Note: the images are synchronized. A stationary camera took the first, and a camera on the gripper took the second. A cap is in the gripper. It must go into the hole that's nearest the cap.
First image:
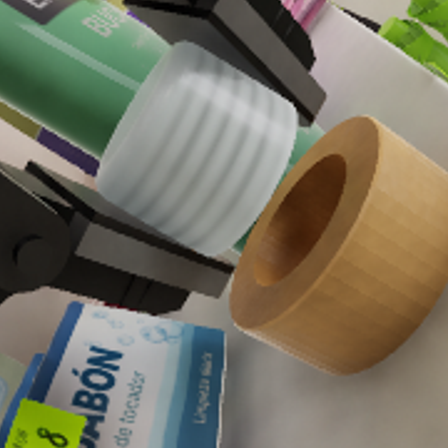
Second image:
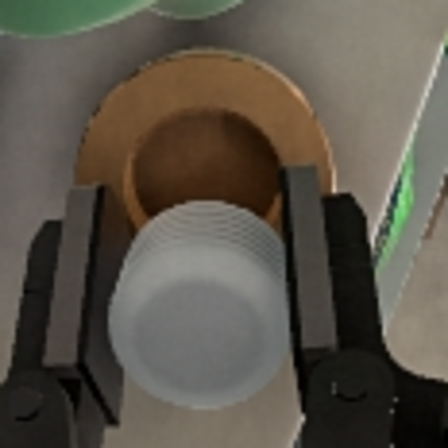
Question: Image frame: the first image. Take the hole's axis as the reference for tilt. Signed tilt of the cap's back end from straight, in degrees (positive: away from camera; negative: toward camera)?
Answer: -6°

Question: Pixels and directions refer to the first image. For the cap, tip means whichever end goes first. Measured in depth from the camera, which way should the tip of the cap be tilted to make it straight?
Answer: Toward the camera

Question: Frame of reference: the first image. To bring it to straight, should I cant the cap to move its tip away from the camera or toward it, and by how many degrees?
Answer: Tip toward the camera, 6°

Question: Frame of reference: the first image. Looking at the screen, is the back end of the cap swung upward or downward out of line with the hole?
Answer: downward

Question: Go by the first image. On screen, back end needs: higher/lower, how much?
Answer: Higher, 3°

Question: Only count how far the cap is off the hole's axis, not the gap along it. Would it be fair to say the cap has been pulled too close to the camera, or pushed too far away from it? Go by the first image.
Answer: pulled
